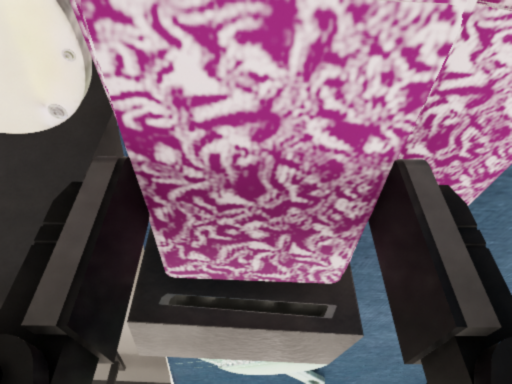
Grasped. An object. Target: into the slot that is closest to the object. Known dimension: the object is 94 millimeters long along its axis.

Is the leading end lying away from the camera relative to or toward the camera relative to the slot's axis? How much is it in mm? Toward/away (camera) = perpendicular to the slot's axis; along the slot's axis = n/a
Away, 2.3 mm

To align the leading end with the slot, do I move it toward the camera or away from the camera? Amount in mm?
Toward, 2.3 mm

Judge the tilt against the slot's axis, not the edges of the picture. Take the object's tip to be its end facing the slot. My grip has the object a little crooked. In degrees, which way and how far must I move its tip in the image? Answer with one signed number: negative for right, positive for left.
8.3°

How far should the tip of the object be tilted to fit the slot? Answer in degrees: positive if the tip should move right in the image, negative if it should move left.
-8.3°
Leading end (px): [257, 277]
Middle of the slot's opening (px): [251, 306]
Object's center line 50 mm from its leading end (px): [261, 173]
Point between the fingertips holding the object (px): [260, 192]
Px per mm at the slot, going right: 2.7
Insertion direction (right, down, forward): [-0.15, 0.63, 0.76]
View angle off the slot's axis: 22.8°
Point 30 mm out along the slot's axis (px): [265, 269]
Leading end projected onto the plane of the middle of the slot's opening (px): [250, 299]
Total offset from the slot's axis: 2.6 mm
